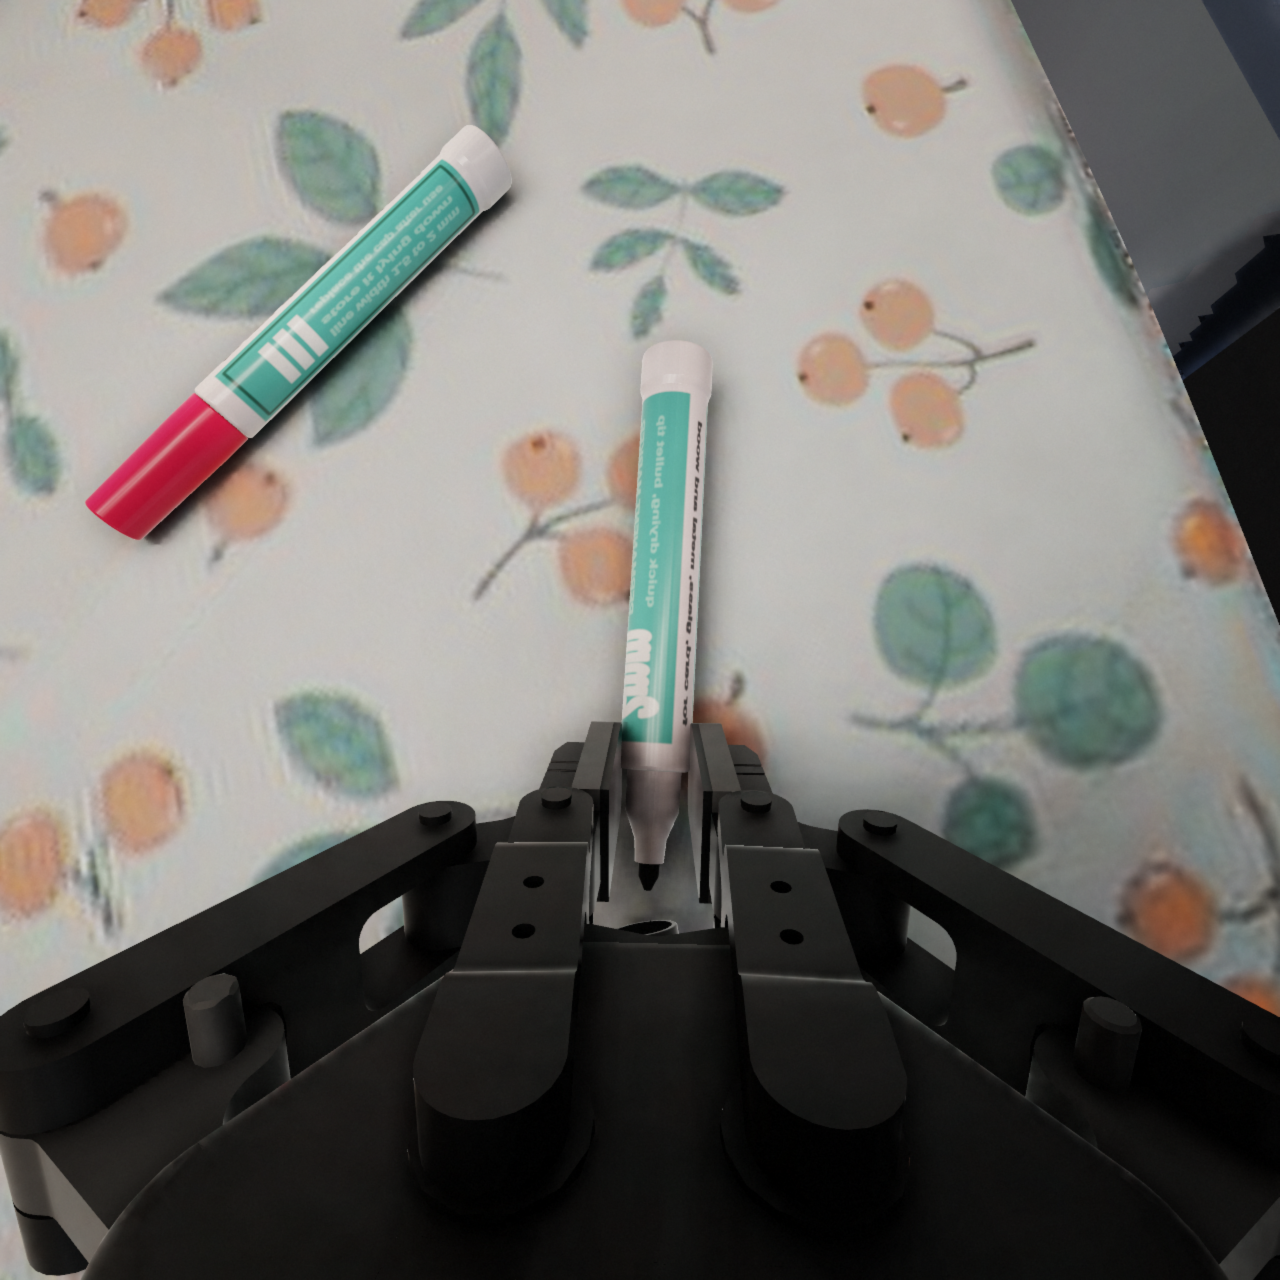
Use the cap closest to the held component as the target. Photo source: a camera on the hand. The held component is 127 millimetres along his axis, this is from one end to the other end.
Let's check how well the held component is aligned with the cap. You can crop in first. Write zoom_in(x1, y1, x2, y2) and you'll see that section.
zoom_in(550, 730, 800, 980)
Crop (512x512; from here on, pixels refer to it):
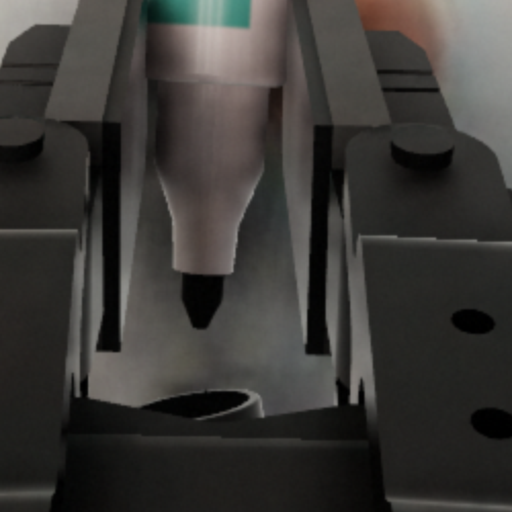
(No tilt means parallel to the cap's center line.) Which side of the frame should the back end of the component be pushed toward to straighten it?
Left
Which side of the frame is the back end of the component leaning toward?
Right
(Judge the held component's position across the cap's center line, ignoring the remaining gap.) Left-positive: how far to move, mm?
2.3 mm
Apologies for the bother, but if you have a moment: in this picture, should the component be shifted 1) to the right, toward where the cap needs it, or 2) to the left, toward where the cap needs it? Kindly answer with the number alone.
2
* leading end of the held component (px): [199, 327]
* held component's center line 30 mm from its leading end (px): [215, 46]
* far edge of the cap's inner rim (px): [188, 394]
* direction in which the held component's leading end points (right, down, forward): [-0.06, 0.99, -0.16]
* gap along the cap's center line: 7.8 mm
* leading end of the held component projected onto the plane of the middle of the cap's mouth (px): [210, 403]
